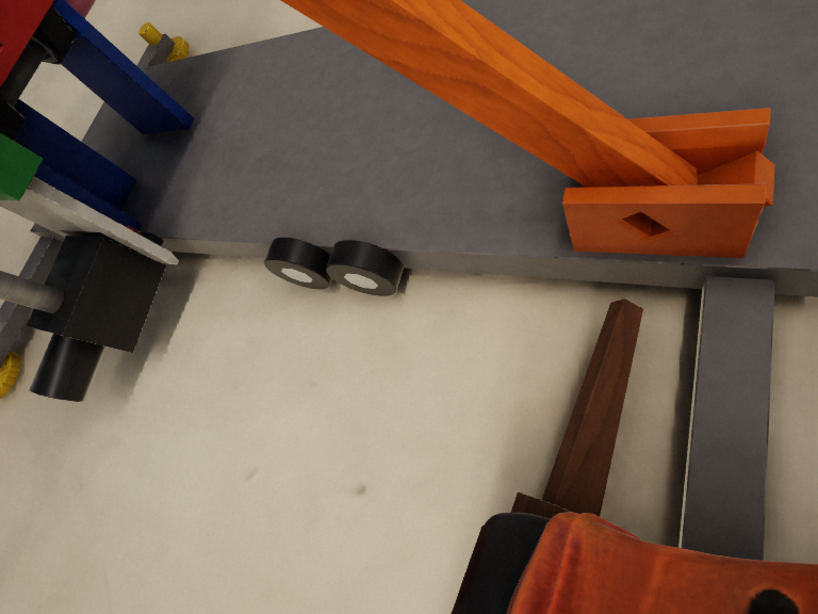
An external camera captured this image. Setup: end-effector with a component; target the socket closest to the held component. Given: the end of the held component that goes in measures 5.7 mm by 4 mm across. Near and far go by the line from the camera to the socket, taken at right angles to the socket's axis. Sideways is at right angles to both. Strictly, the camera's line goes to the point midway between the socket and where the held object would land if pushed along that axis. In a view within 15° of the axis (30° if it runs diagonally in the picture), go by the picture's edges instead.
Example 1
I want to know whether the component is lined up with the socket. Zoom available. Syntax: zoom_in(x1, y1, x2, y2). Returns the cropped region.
zoom_in(430, 180, 810, 560)
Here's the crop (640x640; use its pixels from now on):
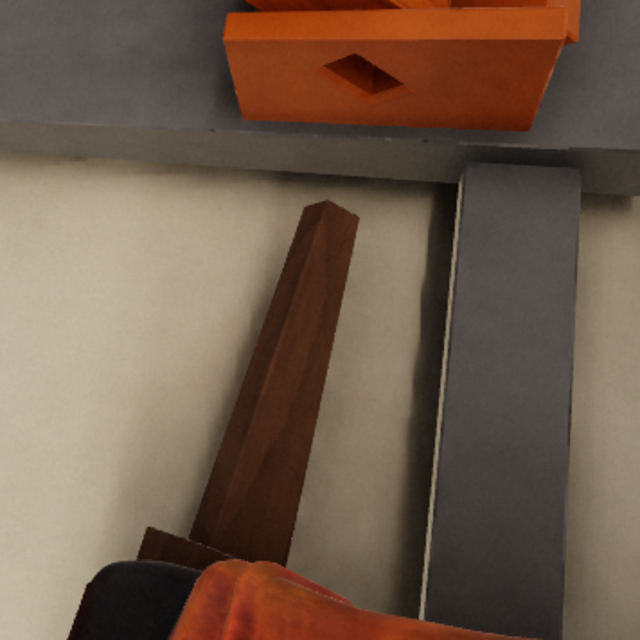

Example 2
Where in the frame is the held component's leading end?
(332, 210)

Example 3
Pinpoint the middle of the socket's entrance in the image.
(362, 79)

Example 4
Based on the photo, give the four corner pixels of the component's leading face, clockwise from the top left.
(302, 204), (327, 197), (362, 217), (336, 223)

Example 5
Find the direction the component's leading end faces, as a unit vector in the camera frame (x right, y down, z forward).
[0.38, -0.88, 0.30]

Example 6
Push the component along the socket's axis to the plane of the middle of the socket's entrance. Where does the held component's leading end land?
(347, 85)

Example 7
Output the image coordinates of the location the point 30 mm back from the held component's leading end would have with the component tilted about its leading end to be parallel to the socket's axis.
(298, 477)

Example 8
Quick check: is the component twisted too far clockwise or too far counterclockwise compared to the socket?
counterclockwise

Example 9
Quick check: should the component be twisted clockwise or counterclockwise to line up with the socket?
clockwise

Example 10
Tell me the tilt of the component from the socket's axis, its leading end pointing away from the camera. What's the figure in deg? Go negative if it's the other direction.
4

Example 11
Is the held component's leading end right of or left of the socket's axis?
left

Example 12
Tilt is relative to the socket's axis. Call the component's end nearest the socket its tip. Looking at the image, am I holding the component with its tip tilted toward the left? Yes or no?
No

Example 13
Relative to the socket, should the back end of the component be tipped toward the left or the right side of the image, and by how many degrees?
Toward the right side, 7 degrees

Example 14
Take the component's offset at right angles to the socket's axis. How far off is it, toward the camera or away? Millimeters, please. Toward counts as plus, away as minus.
-1.6 mm

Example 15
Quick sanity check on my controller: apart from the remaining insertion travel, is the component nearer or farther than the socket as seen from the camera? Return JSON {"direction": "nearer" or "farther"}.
{"direction": "farther"}
